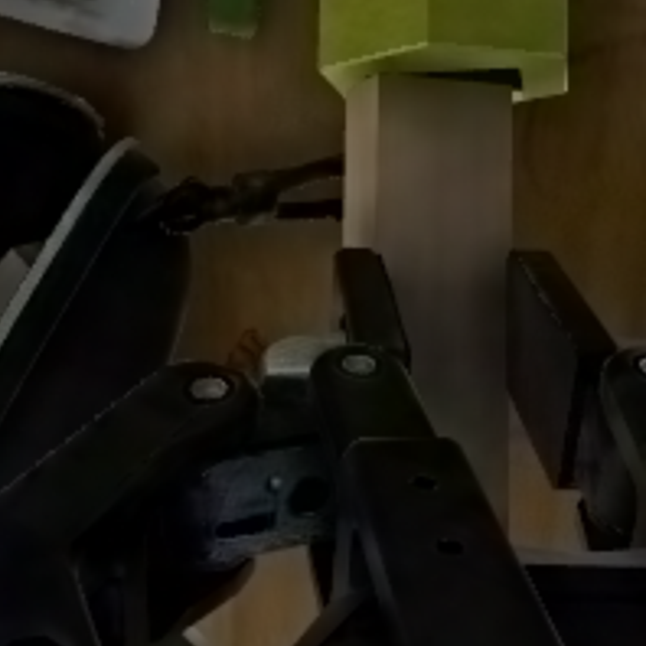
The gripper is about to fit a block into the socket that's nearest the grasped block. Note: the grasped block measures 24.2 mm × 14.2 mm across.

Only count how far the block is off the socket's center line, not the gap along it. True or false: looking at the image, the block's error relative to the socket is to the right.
False

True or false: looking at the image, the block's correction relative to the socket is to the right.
True

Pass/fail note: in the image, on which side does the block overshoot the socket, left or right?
Left
